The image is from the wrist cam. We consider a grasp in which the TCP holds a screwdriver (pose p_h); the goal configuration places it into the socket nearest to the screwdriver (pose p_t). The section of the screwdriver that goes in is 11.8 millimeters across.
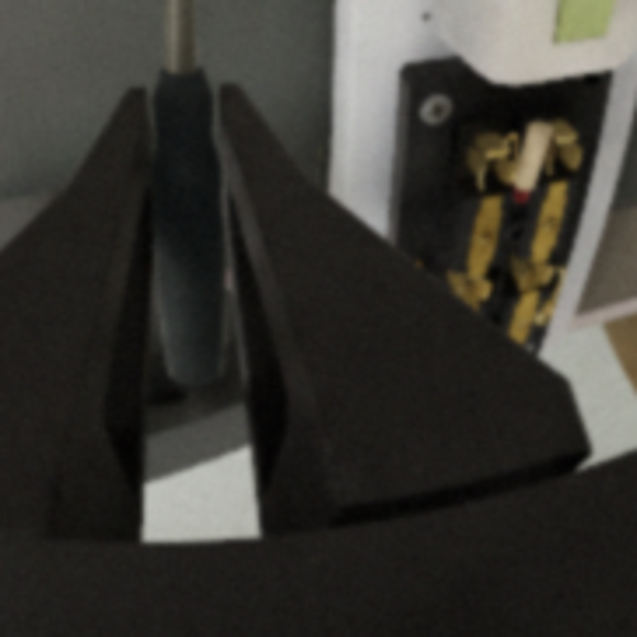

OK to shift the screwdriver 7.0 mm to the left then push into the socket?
Not yet. Swing the screwdriver's rear end 9° nearer to the camera, pivoting on its leading end. Then make that move, and guide it straight in.
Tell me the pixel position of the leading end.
[196, 375]
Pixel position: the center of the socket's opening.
[160, 379]
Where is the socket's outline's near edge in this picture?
[161, 406]
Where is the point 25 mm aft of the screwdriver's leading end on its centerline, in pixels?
[192, 275]
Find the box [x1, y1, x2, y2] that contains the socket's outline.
[124, 353, 196, 406]
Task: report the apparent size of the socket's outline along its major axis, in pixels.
72
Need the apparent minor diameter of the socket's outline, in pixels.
52
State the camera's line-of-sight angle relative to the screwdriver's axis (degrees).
47
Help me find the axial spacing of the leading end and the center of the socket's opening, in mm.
0.8
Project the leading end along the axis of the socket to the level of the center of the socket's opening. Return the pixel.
[196, 377]
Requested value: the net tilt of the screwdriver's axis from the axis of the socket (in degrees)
9
